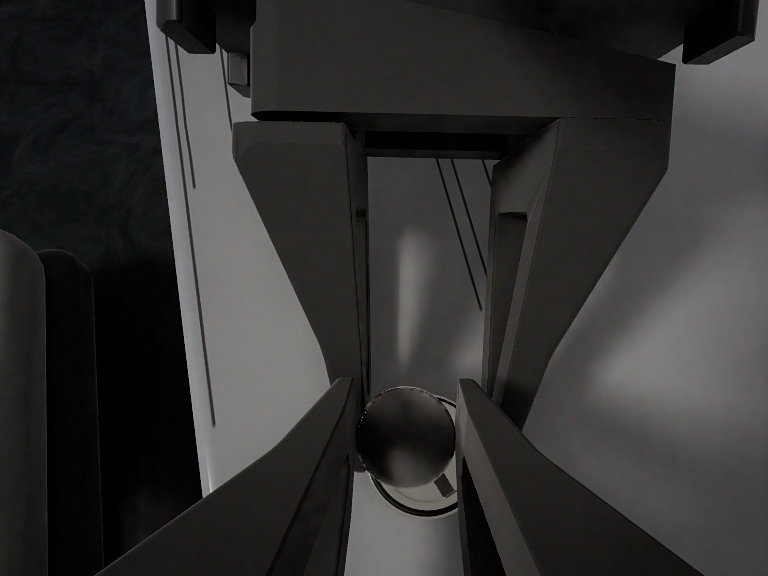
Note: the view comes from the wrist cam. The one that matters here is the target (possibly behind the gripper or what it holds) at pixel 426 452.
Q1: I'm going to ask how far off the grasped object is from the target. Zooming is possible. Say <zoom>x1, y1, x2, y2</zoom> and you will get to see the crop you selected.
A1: <zoom>250, 300, 500, 550</zoom>
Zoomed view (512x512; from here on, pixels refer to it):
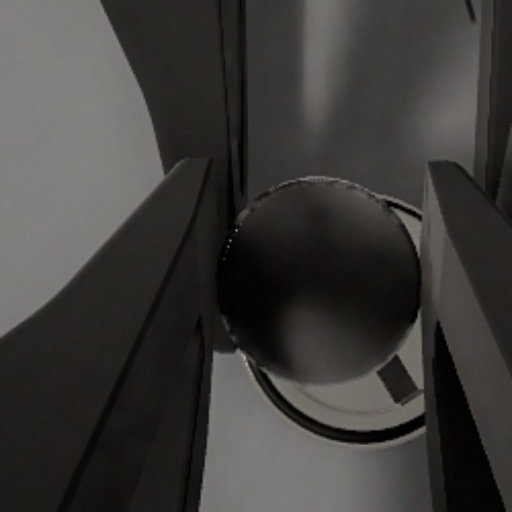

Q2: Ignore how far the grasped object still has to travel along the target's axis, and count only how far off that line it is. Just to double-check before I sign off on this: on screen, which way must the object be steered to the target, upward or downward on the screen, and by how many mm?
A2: Downward, 2 mm

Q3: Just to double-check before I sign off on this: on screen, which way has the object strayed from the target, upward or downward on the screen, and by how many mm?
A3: Upward, 2 mm

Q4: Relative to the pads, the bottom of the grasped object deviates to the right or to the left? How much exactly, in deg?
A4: 0°

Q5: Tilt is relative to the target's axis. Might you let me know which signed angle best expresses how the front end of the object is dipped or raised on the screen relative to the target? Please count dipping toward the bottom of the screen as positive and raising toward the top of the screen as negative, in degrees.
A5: -16°

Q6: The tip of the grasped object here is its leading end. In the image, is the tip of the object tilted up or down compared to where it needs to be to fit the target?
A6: up

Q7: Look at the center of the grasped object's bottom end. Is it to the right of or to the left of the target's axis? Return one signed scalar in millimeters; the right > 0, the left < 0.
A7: -5

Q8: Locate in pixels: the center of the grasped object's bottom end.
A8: (318, 278)

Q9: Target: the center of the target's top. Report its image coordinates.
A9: (361, 312)

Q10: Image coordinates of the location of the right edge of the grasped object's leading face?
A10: (420, 278)

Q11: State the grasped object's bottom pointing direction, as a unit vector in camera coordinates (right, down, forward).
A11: [0.03, 0.07, 1.00]

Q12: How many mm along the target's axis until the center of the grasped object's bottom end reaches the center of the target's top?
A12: Unclear when looking along the axis: probably 11 to 26 mm. A look from the side would settle it.

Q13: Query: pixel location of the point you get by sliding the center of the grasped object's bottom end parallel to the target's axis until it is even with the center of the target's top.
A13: (314, 294)
